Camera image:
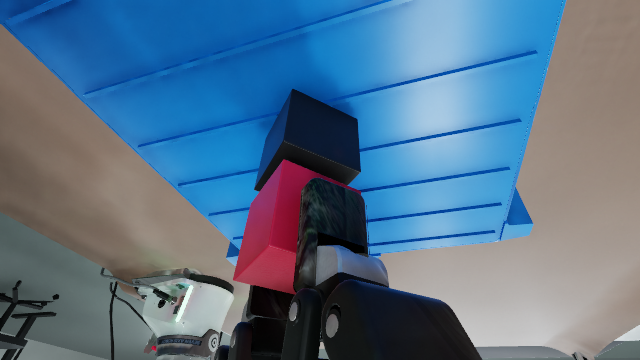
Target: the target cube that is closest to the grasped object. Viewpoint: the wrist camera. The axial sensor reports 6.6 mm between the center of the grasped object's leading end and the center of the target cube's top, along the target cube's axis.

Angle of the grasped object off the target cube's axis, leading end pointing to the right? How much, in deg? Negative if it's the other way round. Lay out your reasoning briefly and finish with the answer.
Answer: Leading end at (303, 197)
10 mm back along its center line: (301, 217)
If it were straight, that would be at (301, 216)
The difference has a component of 0.3 px to the left
At about 2.46 px/mm, that's 0.3 / 2.46 = 0.1 mm
Its back end leans asin(0.1 / 10) = 1° that way, so its leading end points to the right
So: 1
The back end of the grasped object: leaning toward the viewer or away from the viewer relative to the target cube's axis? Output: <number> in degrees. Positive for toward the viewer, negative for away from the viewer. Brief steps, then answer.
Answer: Leading end at (303, 197)
10 mm back along its center line: (301, 217)
If it were straight, that would be at (301, 216)
The difference has a component of 0.4 px away from the viewer
At about 1.36 px/mm, that's 0.4 / 1.36 = 0.3 mm
Its back end leans asin(0.3 / 10) = 2° that way, so its leading end points toward the viewer
So: -2
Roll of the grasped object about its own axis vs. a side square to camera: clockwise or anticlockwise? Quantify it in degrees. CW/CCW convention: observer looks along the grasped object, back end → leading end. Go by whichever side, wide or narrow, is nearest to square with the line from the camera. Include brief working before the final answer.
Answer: Across its leading end, its midline runs from (265, 182) to (338, 210)
Square to the camera, that would run from (262, 193) to (344, 201)
So it's rolled about 24° clockwise
So: clockwise, 24°
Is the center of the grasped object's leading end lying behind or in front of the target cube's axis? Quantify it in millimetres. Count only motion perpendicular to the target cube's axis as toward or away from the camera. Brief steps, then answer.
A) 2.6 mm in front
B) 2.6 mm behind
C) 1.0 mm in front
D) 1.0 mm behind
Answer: Leading end at (303, 197), target cube at (305, 181)
Gap along the axis ≈ 6.6 mm
Pushed straight on, it lands at (304, 185)
Its miss has a component of 3.7 px away from the viewer
Scale that way ≈ 1.45 px/mm
Offset = 3.7 / 1.45 = 2.6 mm
So: B
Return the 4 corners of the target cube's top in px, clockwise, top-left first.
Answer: (283, 140), (362, 172), (321, 213), (253, 190)
